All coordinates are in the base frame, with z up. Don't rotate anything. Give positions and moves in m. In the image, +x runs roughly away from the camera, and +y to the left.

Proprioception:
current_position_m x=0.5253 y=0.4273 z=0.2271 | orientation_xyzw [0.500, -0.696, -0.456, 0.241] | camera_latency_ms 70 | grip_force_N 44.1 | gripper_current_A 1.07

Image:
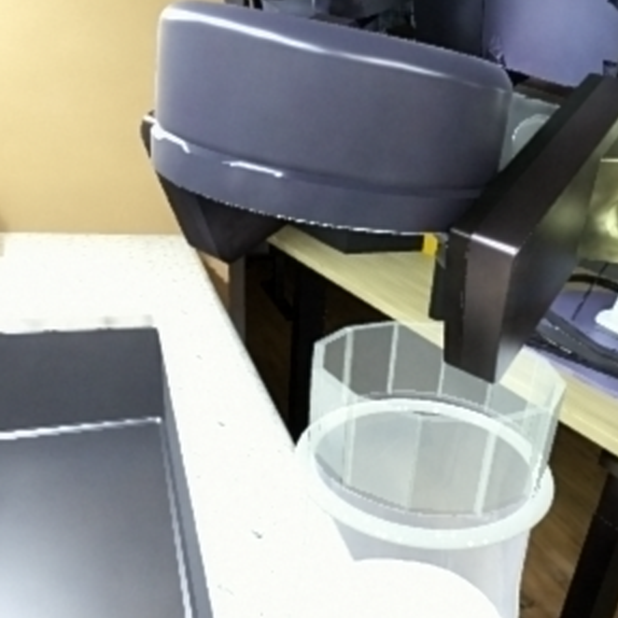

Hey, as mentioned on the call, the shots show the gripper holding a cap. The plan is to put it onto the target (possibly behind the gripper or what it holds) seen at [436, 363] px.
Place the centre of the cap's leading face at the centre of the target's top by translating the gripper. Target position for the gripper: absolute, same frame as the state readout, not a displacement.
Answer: x=0.5282 y=0.4116 z=0.2050
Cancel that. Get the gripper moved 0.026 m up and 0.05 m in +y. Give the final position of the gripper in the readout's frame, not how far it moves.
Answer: x=0.5253 y=0.4773 z=0.2531
